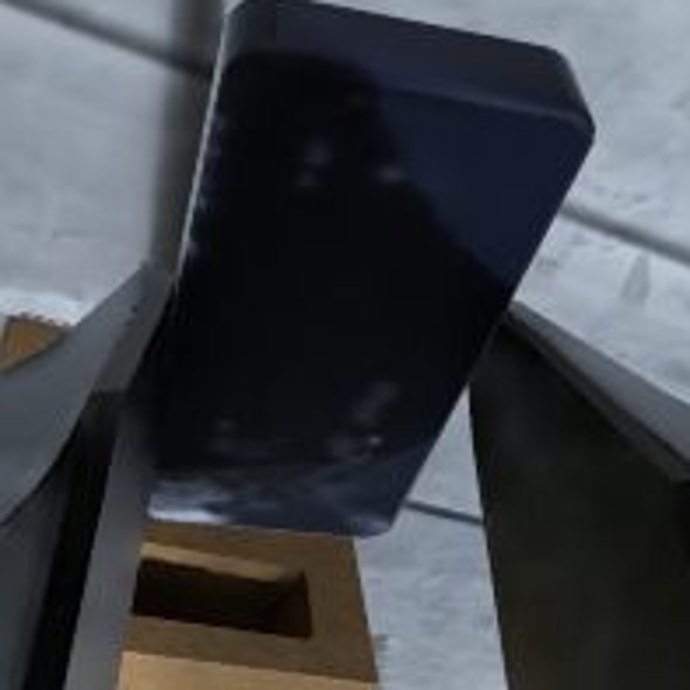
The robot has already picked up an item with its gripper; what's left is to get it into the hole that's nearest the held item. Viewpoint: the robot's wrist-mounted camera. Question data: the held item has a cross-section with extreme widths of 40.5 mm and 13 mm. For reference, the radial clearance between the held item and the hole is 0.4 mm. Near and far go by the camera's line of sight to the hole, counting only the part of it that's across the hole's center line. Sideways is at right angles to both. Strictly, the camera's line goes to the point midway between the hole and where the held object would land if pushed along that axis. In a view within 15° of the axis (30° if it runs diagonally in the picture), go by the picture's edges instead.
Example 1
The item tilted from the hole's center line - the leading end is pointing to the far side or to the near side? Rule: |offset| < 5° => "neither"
Far side
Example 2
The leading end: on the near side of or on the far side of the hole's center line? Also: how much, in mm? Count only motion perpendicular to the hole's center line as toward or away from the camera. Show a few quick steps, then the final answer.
Leading end at (263, 496), hole at (203, 587)
Gap along the axis ≈ 24.8 mm
Pushed straight in, it lands at (203, 584)
Its miss has a component of 2.3 px to the far side
Scale that way ≈ 4.82 px/mm
Offset = 2.3 / 4.82 = 0.5 mm
Final answer: 0.5 mm to the far side
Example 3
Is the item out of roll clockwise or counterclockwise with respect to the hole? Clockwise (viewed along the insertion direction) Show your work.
Across its leading end, its midline runs from (145, 484) to (375, 507)
Matched to the hole, that would run from (145, 491) to (375, 500)
So it's rolled about 4° clockwise
Final answer: Clockwise
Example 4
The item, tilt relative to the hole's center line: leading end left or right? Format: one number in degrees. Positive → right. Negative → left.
8
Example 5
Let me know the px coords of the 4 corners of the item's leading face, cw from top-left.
(149, 449), (372, 472), (378, 544), (140, 522)
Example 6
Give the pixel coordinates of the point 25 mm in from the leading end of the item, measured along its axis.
(296, 402)
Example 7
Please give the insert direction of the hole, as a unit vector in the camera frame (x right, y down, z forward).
[-0.45, 0.77, 0.46]
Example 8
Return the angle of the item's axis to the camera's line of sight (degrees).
33
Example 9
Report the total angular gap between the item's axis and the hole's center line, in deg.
16
